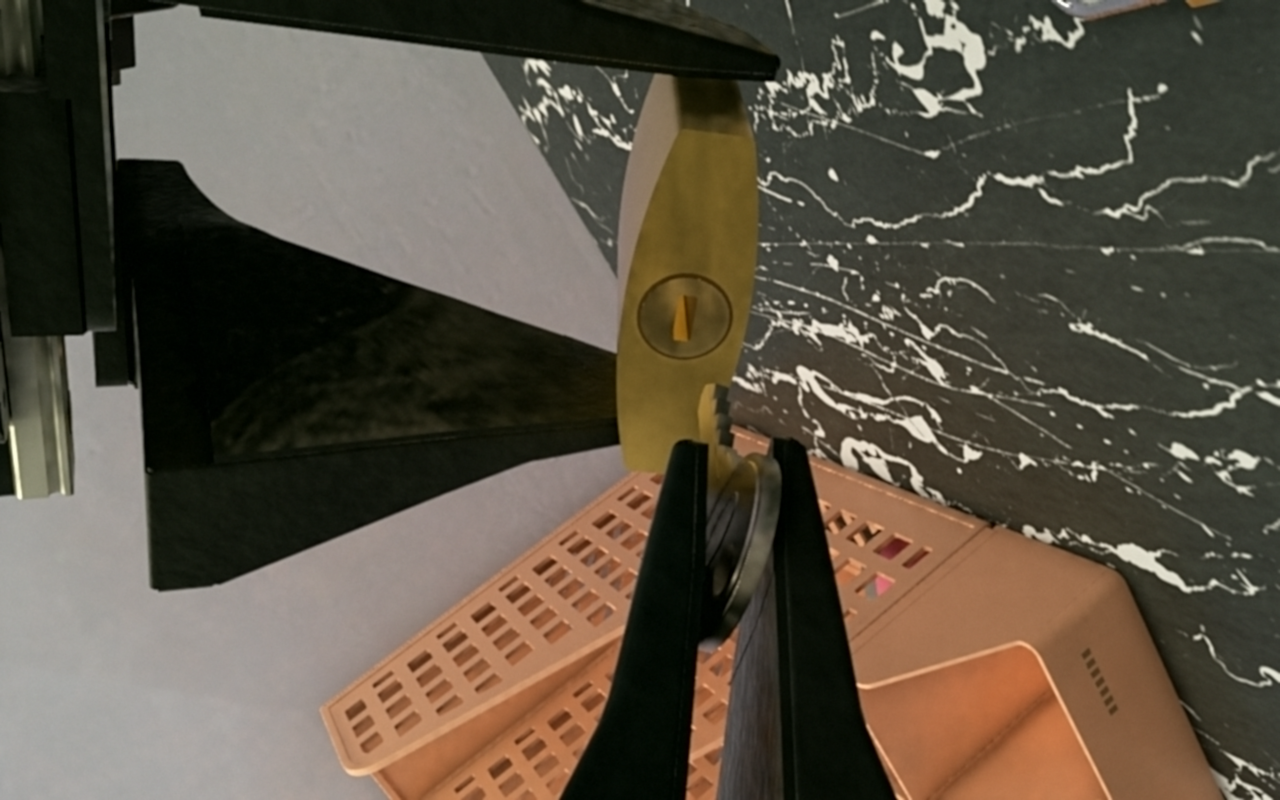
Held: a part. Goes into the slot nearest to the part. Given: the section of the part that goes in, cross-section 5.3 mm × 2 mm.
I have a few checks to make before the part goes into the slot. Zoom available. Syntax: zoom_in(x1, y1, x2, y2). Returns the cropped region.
zoom_in(510, 170, 850, 510)
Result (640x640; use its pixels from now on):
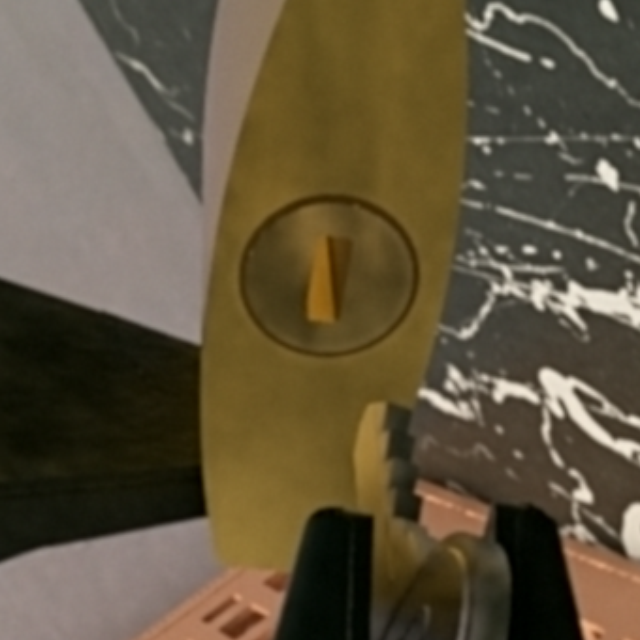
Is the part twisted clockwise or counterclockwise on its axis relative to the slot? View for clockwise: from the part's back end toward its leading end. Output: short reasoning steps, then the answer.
Across its leading end, its midline runs from (362, 414) to (390, 423)
Matched to the slot, that would run from (361, 417) to (391, 420)
So it's rolled about 11° clockwise
Answer: Clockwise
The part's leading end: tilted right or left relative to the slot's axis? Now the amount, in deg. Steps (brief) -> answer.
Leading end at (376, 419)
20 mm back along its center line: (395, 586)
If it were straight, that would be at (399, 600)
The difference has a component of 2.9 px left
At about 18.28 px/mm, that's 2.9 / 18.28 = 0.2 mm
Its back end leans asin(0.2 / 20) = 1° that way, so its leading end points right
Answer: Right, 1 degree
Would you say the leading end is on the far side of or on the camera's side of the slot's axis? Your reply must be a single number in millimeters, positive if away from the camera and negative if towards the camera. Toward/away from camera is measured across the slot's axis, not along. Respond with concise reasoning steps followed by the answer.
Leading end at (376, 419), slot at (329, 279)
Gap along the axis ≈ 10.4 mm
Pushed straight in, it lands at (366, 341)
Its miss has a component of 65.9 px away from the camera
Scale that way ≈ 13.47 px/mm
Offset = 65.9 / 13.47 = 4.9 mm
Answer: +4.9
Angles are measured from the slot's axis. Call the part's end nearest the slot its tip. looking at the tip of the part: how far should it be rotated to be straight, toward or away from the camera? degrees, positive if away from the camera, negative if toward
-3°
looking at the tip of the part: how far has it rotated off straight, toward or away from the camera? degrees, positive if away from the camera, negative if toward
+3°
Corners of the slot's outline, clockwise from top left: (318, 233), (354, 237), (340, 323), (304, 319)
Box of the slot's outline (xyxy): [304, 233, 354, 323]
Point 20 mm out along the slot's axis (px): (345, 433)
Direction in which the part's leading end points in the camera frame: [0.00, -0.46, 0.89]
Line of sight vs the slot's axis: 27 degrees
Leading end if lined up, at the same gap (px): (337, 354)
